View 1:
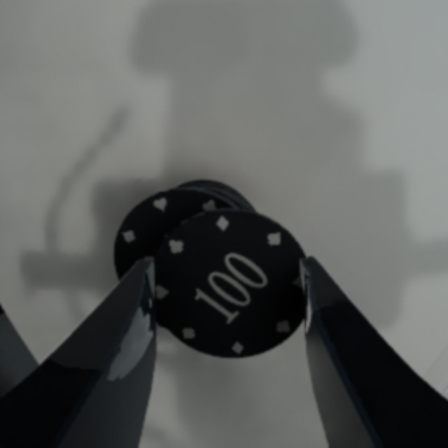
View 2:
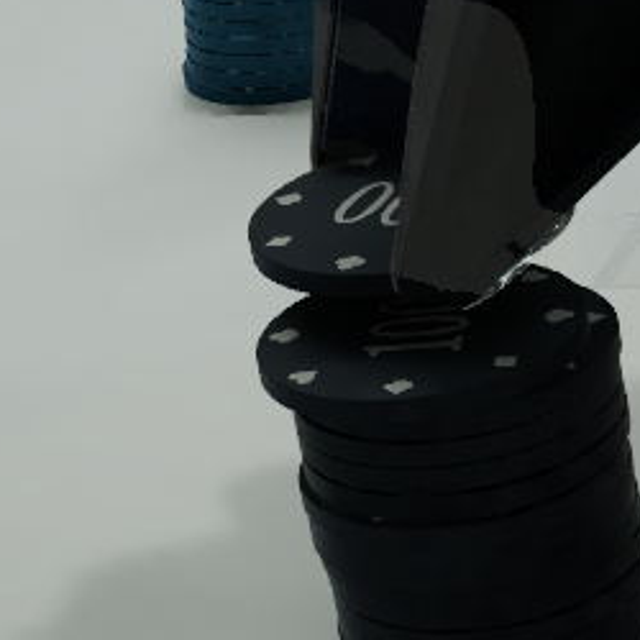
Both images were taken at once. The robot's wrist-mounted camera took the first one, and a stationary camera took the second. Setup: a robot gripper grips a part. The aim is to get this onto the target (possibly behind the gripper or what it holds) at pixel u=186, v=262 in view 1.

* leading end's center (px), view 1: (230, 284)
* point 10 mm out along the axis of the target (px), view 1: (180, 274)
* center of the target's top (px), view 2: (420, 325)
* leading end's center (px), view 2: (413, 226)
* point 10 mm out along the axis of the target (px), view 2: (407, 246)
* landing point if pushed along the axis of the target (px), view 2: (422, 283)
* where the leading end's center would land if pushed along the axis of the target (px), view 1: (231, 274)
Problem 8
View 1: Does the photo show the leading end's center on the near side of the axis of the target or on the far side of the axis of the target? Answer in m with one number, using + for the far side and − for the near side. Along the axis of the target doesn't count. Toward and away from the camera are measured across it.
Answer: 0.000
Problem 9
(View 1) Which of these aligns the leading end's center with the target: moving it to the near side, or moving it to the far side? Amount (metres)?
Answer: 0.000 m
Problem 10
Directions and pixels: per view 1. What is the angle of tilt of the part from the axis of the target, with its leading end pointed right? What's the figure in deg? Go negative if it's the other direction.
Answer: 1
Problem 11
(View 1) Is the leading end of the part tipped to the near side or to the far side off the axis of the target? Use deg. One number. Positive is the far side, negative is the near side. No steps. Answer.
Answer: 1
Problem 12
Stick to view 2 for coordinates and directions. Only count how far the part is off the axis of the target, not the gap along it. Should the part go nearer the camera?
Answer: Yes
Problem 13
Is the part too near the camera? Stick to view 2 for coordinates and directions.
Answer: No
